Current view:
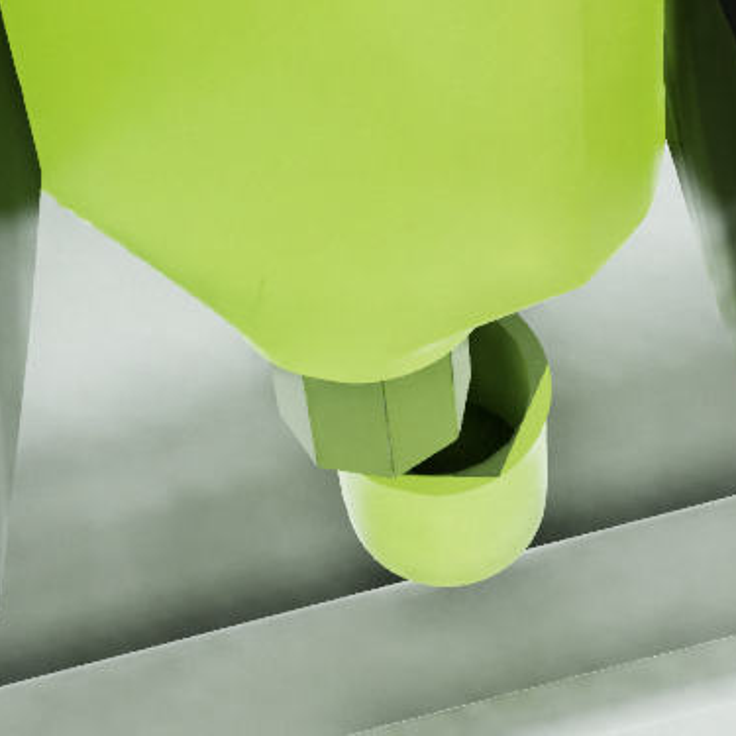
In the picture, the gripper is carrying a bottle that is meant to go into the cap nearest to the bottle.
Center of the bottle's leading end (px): (375, 392)
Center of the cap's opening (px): (433, 384)
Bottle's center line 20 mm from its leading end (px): (352, 208)
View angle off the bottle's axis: 37°
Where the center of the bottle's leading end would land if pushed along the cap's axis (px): (389, 487)
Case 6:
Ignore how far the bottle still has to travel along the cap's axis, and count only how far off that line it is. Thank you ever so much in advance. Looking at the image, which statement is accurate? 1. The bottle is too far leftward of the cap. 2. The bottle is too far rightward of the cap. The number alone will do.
1
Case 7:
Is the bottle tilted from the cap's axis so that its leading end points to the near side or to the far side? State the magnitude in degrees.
5° to the near side
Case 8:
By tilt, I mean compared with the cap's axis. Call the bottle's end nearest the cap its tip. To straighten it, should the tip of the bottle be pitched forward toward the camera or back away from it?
The tip should be pitched back away from the camera.
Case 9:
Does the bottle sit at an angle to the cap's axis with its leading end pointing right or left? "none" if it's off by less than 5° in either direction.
none
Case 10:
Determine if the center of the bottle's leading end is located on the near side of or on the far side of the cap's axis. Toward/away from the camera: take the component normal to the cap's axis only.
Near side
